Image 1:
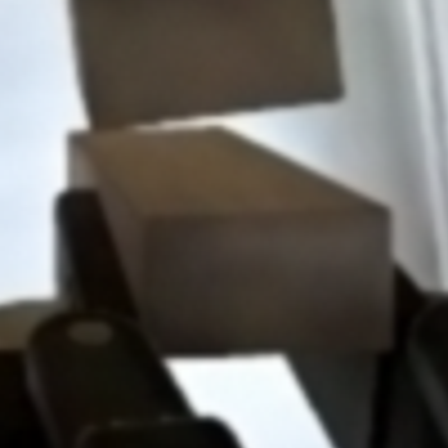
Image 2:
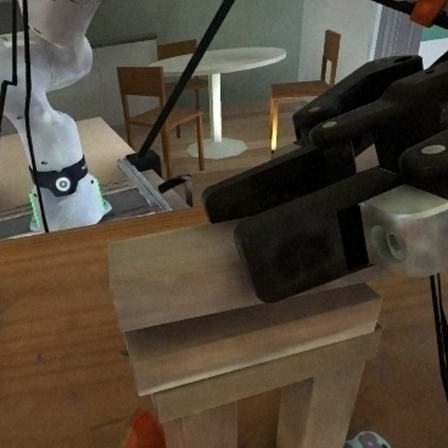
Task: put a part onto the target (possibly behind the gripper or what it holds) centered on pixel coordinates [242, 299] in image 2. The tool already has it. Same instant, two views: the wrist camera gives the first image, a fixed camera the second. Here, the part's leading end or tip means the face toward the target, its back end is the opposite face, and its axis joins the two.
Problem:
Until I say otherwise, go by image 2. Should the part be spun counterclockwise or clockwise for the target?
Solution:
Counterclockwise
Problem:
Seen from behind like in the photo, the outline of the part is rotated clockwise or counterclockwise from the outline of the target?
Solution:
clockwise
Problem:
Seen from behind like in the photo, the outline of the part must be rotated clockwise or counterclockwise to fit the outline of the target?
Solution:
counterclockwise
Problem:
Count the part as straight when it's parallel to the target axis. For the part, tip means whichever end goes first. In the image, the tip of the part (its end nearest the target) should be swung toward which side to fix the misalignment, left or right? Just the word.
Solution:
left
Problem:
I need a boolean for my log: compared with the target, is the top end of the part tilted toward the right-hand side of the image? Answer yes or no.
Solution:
no
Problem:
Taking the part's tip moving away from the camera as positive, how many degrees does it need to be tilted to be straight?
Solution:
4.8°
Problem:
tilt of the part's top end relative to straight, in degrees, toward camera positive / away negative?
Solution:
-4.8°
